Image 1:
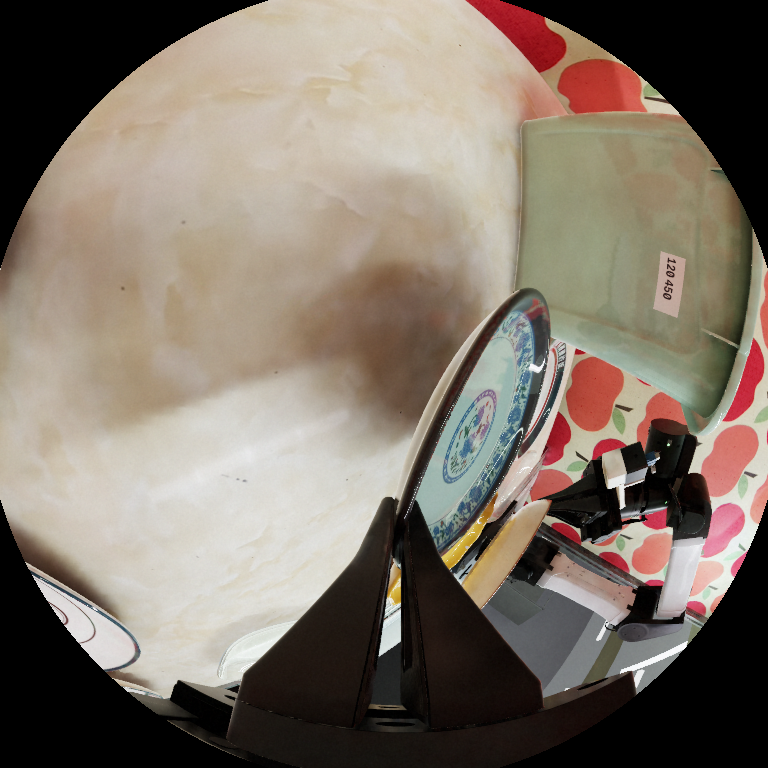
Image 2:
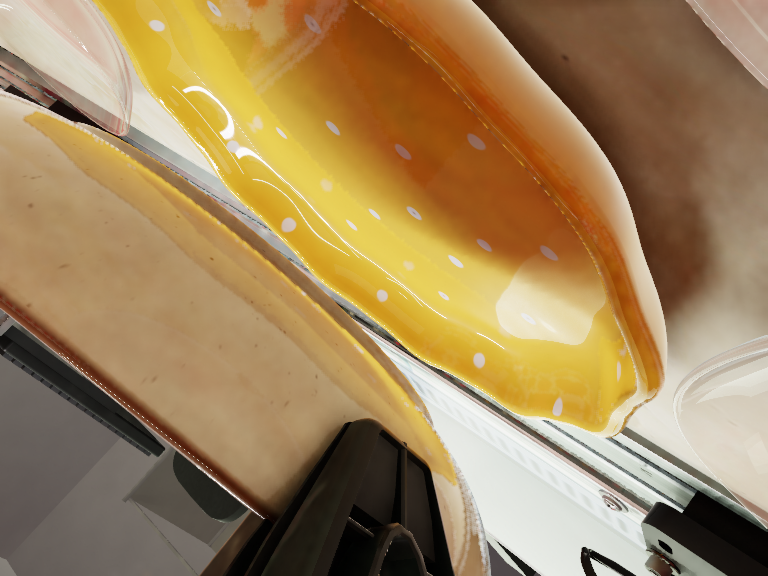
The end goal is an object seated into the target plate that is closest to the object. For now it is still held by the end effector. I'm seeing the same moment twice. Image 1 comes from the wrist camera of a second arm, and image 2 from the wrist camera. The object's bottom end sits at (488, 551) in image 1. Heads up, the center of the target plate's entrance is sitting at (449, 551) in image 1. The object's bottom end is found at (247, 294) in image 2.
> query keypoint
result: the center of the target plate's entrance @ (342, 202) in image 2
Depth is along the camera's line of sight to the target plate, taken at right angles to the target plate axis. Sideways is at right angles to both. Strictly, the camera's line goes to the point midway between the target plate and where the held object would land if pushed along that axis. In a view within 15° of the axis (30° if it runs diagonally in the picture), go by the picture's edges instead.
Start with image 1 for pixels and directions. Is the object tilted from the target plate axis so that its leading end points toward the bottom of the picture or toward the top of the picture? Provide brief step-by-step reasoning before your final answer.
Leading end at (488, 551)
30 mm back along its center line: (508, 564)
If it were straight, that would be at (507, 565)
The difference has a component of 1.6 px toward the top of the picture
At about 0.87 px/mm, that's 1.6 / 0.87 = 1.8 mm
Its rear end leans asin(1.8 / 30) = 3° that way, so its leading end points toward the bottom of the picture
Final answer: Down

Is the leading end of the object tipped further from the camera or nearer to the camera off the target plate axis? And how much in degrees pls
Nearer, 2 degrees
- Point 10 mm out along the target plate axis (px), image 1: (455, 555)
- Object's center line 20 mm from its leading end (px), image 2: (189, 361)
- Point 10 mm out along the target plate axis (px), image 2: (318, 227)
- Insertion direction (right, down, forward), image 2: [0.64, -0.73, 0.24]
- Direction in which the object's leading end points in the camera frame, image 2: [0.60, -0.75, 0.28]
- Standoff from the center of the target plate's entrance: 40.5 mm
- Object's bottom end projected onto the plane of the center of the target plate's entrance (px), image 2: (361, 172)
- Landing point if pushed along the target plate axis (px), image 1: (463, 533)
